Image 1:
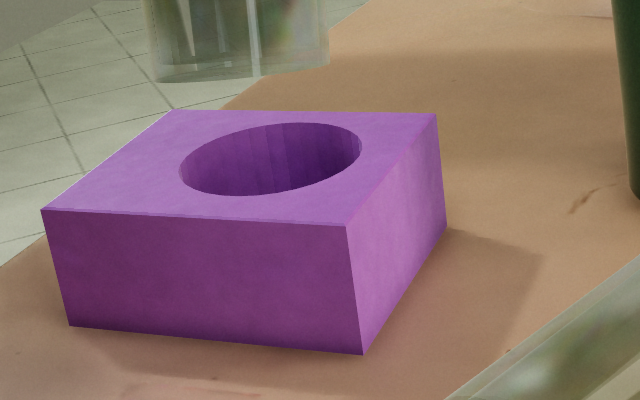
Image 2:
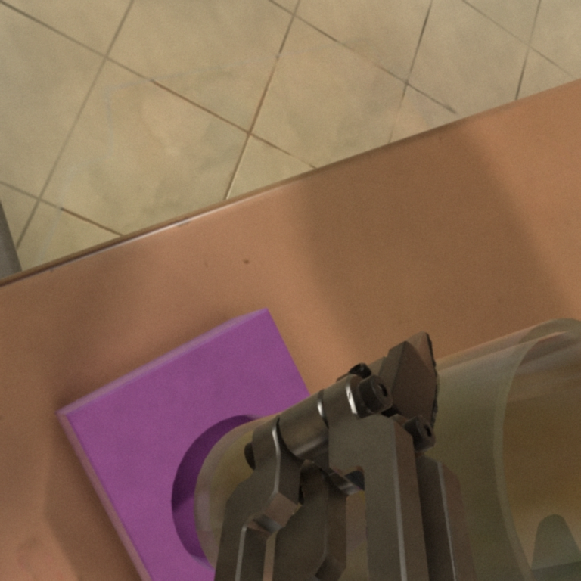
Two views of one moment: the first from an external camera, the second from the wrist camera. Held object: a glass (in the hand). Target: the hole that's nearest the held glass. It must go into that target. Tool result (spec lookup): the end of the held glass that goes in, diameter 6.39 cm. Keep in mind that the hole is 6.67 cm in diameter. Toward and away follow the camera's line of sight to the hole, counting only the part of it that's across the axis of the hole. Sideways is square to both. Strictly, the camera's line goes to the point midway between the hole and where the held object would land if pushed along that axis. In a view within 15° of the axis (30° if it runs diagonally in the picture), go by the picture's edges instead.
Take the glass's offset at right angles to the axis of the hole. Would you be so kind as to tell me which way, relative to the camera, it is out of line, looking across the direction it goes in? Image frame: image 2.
Toward the camera
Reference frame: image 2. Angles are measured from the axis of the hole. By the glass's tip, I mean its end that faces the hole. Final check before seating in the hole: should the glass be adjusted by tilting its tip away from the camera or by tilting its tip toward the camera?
It should be adjusted by tilting its tip 6° away from the camera.
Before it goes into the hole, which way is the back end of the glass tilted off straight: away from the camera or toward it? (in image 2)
The back end is tilted 6° away from the camera.
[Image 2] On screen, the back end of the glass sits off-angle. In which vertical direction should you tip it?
Down
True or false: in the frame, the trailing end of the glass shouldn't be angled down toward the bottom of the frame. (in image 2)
False
